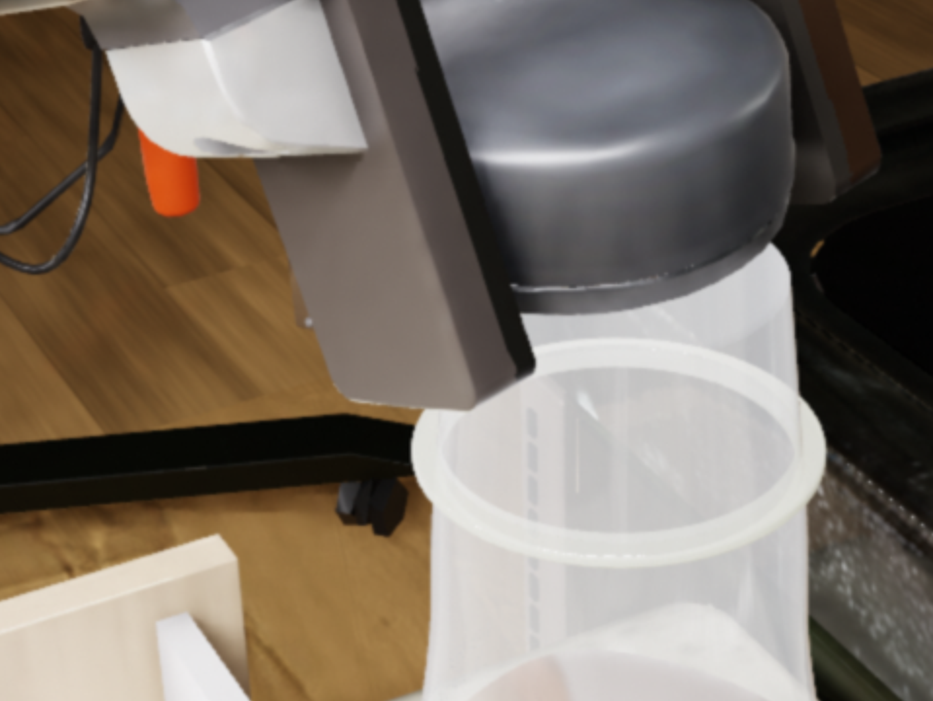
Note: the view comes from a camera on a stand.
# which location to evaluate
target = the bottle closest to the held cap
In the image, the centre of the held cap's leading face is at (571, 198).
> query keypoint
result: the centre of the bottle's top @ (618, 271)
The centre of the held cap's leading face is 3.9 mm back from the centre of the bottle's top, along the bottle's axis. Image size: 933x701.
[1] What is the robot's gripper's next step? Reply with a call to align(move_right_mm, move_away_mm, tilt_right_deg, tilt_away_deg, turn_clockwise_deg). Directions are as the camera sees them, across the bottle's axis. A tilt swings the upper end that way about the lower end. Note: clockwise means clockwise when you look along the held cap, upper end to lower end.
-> align(4.3, -7.0, 1, 4, 0)
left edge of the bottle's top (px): (447, 273)
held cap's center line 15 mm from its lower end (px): (568, 53)
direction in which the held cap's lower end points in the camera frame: [0.07, 0.81, 0.59]
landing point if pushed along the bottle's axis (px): (572, 236)
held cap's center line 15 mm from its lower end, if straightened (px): (569, 48)
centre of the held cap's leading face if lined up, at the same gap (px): (619, 233)
